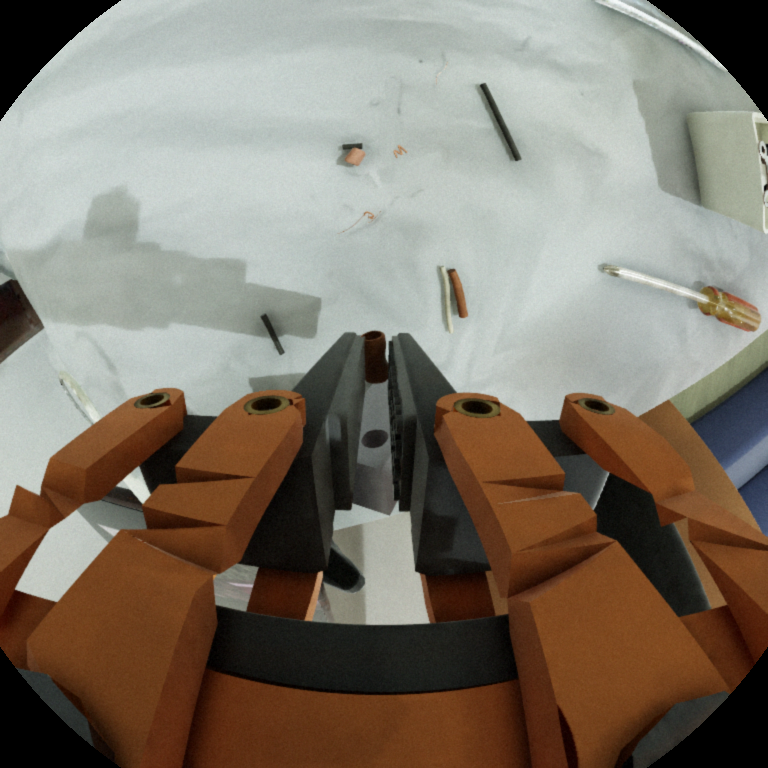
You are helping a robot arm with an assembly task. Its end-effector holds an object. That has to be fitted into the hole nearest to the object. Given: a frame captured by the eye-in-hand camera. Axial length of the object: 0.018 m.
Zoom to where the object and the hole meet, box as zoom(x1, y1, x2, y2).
zoom(310, 280, 510, 480)
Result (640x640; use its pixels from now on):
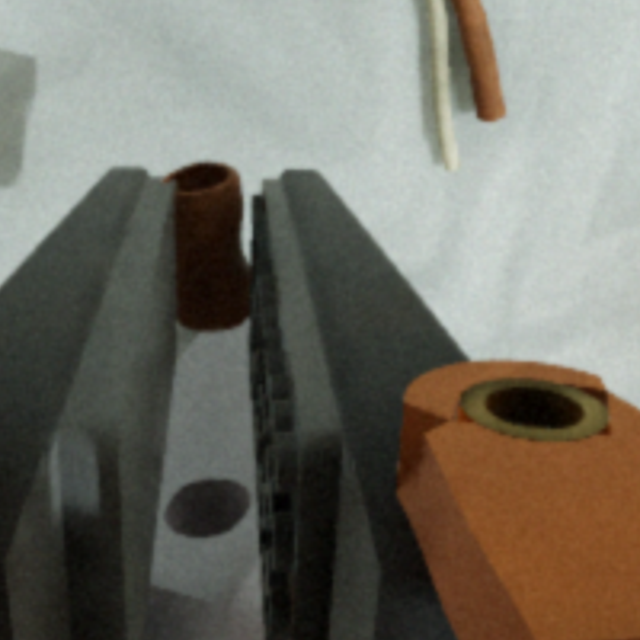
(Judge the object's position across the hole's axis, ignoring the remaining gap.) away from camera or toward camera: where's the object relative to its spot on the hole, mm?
away from camera, 4.2 mm
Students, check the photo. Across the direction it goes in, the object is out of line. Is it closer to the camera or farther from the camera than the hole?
Farther
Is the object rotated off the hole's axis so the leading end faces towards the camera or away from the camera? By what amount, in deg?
away, 1 degree
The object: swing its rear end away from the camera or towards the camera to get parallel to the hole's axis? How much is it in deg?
away, 1 degree
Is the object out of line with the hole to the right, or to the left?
right
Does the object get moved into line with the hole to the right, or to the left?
left
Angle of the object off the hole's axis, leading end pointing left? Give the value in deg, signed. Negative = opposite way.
1
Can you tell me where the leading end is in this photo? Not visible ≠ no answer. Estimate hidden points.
(217, 316)
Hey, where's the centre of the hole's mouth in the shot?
(208, 507)
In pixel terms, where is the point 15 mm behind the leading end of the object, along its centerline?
(202, 198)
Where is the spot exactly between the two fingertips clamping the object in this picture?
(213, 273)
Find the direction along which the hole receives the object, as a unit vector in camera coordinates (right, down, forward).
[0.11, 0.81, 0.57]
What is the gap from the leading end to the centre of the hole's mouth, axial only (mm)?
24.9 mm
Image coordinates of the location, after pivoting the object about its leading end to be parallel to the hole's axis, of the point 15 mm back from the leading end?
(200, 197)
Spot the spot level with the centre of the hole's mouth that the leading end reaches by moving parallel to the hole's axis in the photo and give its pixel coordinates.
(241, 478)
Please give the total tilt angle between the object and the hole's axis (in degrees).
1 degree
